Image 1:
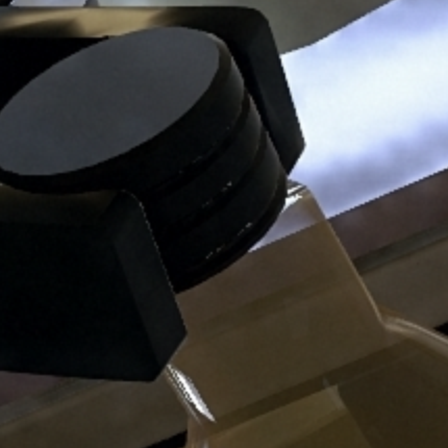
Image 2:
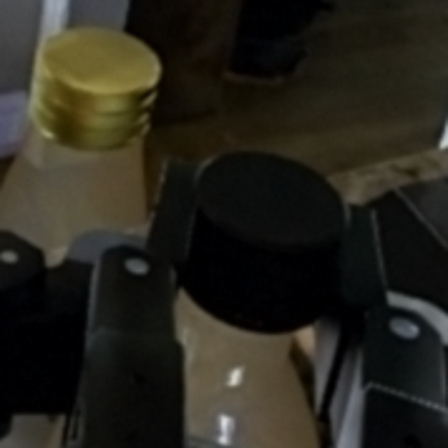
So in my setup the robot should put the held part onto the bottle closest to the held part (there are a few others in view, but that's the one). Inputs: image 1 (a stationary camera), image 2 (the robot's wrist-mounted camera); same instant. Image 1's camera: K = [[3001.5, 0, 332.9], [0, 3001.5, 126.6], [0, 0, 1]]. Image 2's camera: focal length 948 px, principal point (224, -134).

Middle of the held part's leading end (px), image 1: (166, 228)
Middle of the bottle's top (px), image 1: (216, 248)
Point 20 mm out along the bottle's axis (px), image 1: (132, 109)
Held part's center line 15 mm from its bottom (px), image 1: (114, 121)
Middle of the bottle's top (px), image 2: (241, 279)
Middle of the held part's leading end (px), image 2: (251, 276)
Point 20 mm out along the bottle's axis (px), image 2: (263, 197)
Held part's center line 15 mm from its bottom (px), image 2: (268, 208)
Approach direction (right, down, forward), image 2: [-0.20, 0.92, 0.35]
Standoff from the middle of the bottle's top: 4.6 mm
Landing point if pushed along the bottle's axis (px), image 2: (246, 295)
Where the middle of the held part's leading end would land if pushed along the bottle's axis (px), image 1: (185, 260)
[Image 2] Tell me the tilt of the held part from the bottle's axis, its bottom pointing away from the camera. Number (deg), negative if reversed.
-5
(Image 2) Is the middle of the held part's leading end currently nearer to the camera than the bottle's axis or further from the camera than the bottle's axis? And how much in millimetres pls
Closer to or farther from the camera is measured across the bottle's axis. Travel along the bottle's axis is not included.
Nearer, 3.5 mm
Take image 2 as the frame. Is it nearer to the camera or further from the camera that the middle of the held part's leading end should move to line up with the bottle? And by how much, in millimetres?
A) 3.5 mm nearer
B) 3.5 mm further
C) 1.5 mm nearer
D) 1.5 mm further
B
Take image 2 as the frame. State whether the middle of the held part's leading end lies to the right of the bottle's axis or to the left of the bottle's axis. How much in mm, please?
Right, 1.7 mm
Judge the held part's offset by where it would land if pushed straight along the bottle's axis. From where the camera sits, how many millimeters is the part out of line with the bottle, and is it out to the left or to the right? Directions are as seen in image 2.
1.7 mm, to the right
